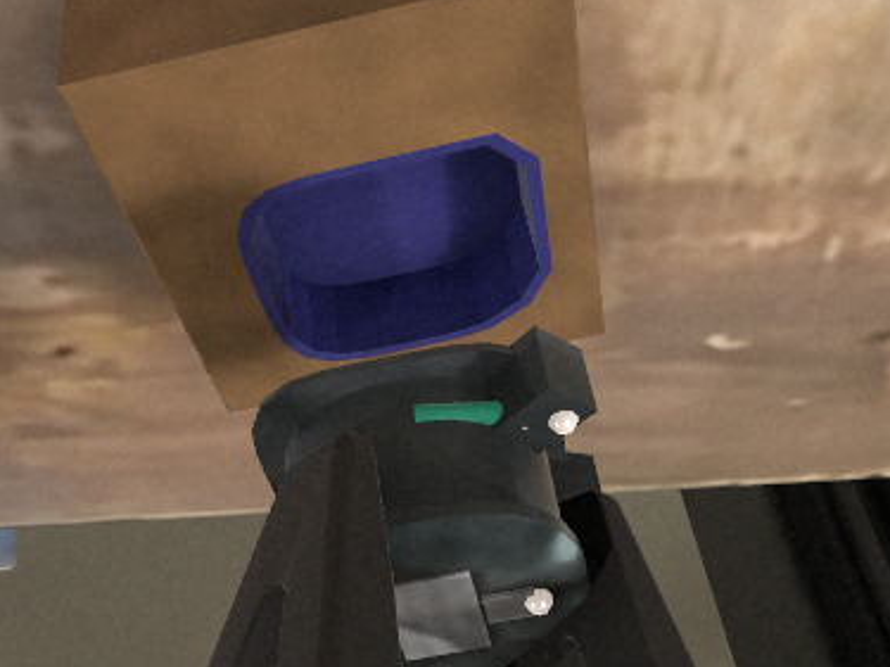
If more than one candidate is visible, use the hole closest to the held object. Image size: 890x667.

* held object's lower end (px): [429, 447]
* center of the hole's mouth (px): [401, 261]
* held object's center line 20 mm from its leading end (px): [450, 603]
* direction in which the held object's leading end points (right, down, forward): [-0.09, -0.72, 0.69]
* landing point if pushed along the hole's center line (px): [392, 222]
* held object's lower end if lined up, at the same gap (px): [438, 483]

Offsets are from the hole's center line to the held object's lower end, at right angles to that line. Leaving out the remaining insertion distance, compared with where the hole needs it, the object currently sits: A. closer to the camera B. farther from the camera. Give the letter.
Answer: A

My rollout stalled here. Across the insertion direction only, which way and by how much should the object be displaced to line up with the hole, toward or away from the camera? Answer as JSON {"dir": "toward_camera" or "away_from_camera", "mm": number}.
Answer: {"dir": "away_from_camera", "mm": 8}

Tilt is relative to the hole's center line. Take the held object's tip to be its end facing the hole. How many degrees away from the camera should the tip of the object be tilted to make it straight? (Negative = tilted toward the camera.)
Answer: -2°

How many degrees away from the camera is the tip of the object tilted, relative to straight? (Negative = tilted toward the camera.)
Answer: 2°

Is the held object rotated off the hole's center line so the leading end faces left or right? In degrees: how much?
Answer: right, 1°
